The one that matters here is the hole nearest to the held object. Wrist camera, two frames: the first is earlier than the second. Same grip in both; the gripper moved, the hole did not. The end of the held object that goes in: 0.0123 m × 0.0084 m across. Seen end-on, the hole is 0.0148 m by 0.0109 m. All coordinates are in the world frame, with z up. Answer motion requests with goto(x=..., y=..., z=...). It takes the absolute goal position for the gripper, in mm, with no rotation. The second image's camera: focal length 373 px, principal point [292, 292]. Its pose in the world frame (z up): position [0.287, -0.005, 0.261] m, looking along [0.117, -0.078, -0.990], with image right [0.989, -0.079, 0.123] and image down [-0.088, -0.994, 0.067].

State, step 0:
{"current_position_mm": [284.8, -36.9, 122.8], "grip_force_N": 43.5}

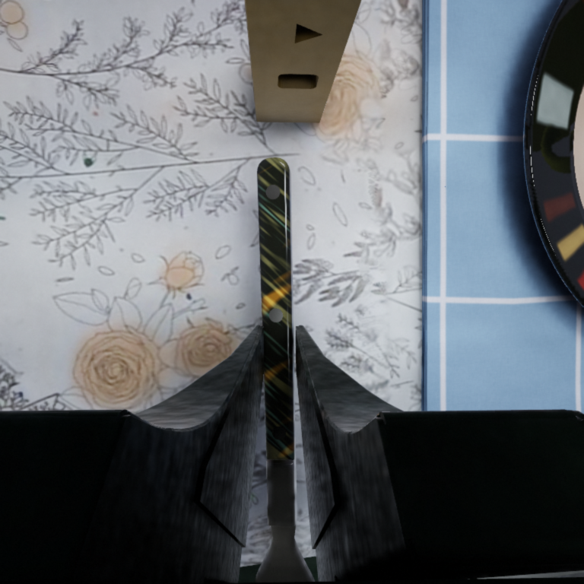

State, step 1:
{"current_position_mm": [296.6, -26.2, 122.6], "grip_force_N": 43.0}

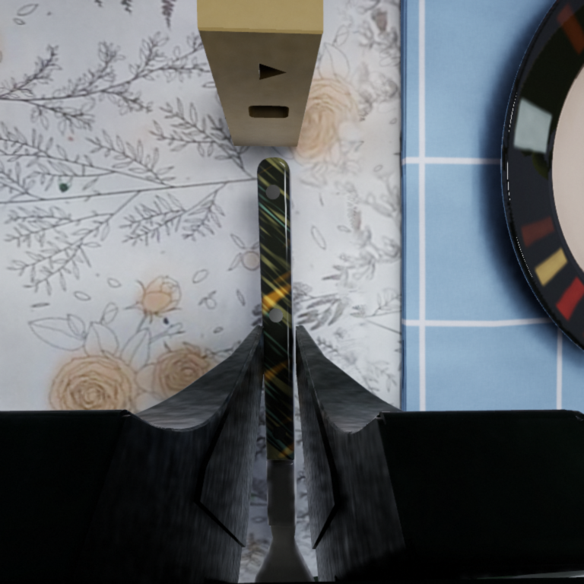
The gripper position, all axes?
[296.6, -26.2, 122.6]
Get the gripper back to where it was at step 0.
goto(x=284.8, y=-36.9, z=122.8)
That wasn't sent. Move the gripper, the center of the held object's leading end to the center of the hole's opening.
goto(x=296.0, y=-9.3, z=124.1)
